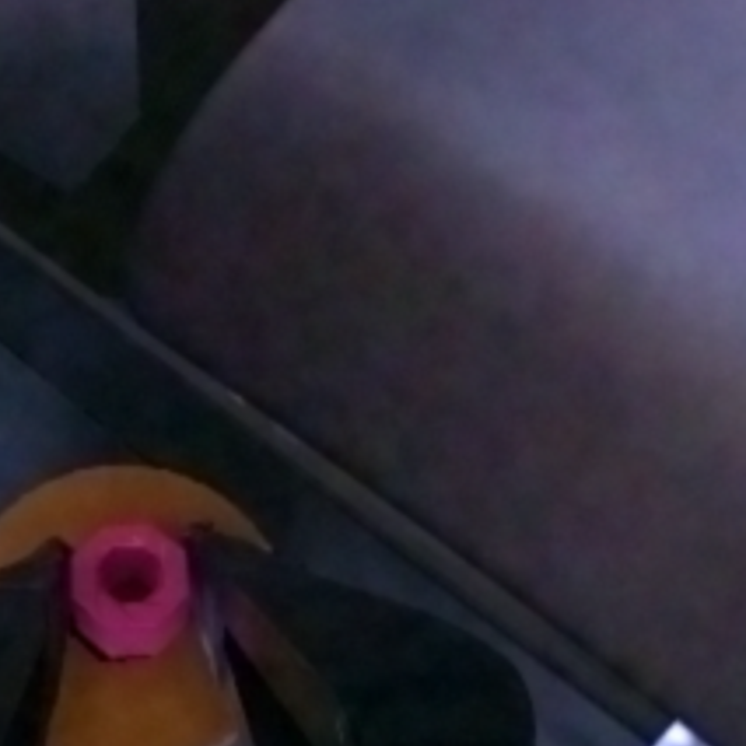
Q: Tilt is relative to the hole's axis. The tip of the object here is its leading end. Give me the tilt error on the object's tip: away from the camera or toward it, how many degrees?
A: Toward the camera, 5°

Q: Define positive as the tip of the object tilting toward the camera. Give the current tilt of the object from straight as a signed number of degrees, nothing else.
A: 5

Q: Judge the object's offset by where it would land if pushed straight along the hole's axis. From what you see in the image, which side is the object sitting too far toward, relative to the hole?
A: The right

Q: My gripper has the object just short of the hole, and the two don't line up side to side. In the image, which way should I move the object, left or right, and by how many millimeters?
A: Left, 2 mm

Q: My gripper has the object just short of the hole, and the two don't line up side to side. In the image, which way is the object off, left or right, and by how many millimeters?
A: Right, 2 mm
